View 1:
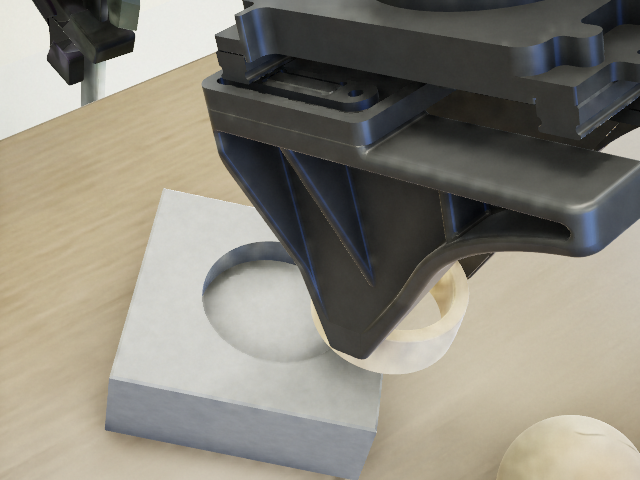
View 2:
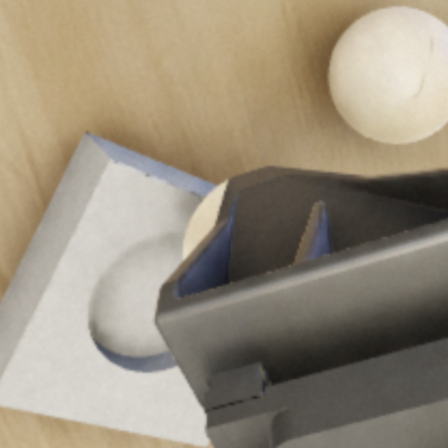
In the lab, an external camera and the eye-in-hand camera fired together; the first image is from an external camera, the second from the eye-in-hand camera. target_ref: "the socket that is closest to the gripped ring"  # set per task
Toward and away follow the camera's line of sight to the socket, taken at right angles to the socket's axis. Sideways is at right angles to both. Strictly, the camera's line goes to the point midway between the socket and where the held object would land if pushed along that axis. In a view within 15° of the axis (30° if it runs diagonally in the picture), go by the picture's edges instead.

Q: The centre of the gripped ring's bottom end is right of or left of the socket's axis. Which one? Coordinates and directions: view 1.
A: right

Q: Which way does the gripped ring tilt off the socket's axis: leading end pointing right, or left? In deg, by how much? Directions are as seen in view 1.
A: left, 0.3°

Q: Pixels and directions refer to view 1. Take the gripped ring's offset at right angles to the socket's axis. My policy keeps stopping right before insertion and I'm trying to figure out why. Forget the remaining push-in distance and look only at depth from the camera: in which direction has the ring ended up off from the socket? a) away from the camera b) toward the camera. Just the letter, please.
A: b

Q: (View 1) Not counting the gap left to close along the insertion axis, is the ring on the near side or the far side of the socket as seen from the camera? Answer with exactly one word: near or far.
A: near
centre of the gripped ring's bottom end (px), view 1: (383, 313)
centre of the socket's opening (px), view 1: (277, 299)
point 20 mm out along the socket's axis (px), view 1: (288, 255)
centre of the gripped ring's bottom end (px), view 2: (253, 241)
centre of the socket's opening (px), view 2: (163, 303)
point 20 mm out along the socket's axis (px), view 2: (189, 339)
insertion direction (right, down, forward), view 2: [-0.44, -0.28, 0.85]
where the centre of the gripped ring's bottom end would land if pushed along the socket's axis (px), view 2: (232, 222)
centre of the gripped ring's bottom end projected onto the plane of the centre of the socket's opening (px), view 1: (372, 342)
